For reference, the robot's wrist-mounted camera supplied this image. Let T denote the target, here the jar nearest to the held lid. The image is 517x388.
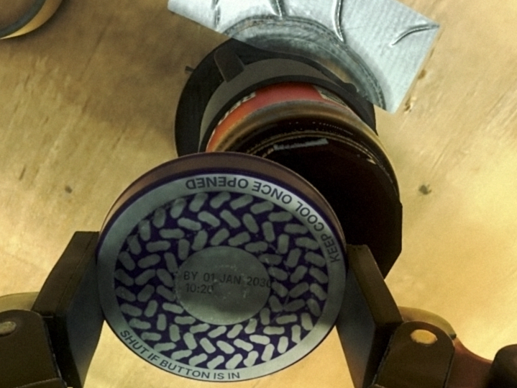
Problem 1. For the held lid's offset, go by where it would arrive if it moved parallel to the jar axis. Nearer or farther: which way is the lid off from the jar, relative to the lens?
Nearer

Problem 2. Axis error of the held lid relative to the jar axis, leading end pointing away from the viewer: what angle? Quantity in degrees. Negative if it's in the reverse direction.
-4.6

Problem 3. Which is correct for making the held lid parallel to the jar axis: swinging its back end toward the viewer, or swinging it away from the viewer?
toward
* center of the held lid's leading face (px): (223, 270)
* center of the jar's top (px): (308, 240)
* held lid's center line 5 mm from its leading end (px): (223, 280)
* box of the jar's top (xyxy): [212, 144, 402, 320]

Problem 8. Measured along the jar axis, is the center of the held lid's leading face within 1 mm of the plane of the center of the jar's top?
no
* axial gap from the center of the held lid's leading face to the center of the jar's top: 21 mm
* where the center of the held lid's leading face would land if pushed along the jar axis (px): (225, 238)
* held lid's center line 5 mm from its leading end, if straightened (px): (223, 279)
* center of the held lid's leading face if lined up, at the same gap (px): (318, 271)
